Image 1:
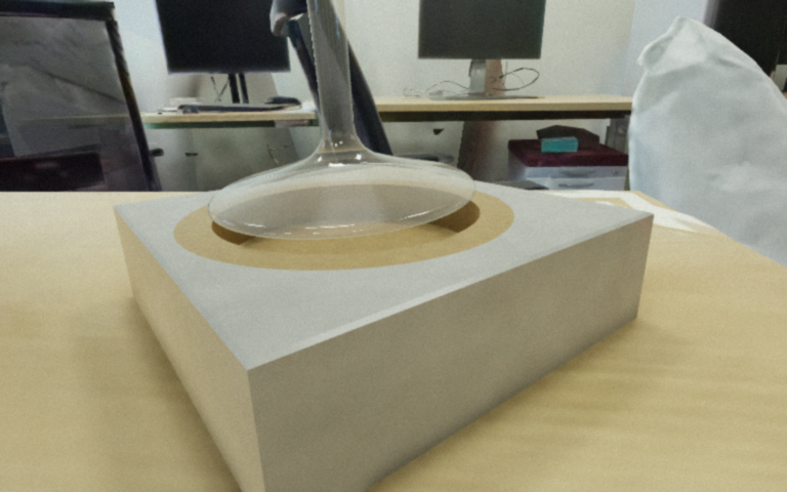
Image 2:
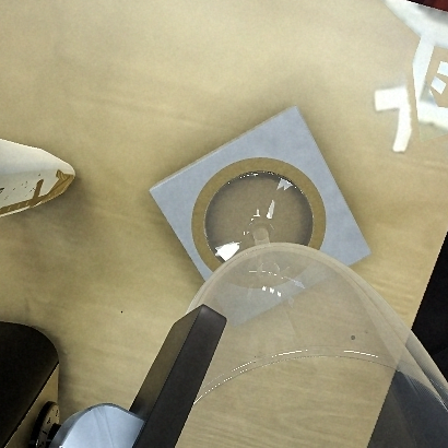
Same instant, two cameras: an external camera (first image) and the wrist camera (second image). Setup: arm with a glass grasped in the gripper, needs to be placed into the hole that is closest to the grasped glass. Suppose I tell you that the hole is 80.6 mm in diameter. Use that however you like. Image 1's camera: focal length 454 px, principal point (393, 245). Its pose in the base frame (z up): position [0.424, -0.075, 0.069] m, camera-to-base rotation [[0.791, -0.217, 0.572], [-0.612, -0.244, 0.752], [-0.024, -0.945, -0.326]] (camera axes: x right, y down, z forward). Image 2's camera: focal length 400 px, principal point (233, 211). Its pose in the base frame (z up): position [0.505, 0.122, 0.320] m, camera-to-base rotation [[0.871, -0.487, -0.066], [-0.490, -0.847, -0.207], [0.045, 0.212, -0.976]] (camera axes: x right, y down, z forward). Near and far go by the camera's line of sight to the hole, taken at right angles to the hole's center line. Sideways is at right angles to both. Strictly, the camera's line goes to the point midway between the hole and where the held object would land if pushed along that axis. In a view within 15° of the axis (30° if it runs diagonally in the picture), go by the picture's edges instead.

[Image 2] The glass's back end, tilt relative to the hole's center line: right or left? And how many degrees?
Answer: Left, 3°
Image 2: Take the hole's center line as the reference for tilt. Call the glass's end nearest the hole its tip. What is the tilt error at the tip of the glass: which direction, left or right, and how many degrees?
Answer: Right, 3°
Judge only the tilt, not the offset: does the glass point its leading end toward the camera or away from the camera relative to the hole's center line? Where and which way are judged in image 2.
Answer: Toward
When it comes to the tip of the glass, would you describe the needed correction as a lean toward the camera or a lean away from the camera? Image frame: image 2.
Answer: Away
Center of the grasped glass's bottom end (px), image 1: (344, 192)
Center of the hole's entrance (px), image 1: (348, 209)
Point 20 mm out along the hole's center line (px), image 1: (345, 144)
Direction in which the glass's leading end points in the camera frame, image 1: [0.06, 0.92, 0.39]
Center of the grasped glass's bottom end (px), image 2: (258, 225)
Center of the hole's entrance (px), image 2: (259, 225)
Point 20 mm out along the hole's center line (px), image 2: (262, 232)
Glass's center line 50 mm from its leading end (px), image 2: (264, 250)
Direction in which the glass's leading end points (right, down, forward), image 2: [0.00, -0.27, 0.96]
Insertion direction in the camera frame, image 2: [-0.04, -0.21, 0.98]
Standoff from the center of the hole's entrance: 5.4 mm
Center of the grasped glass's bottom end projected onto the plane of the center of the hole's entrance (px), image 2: (258, 224)
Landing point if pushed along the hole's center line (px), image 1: (345, 209)
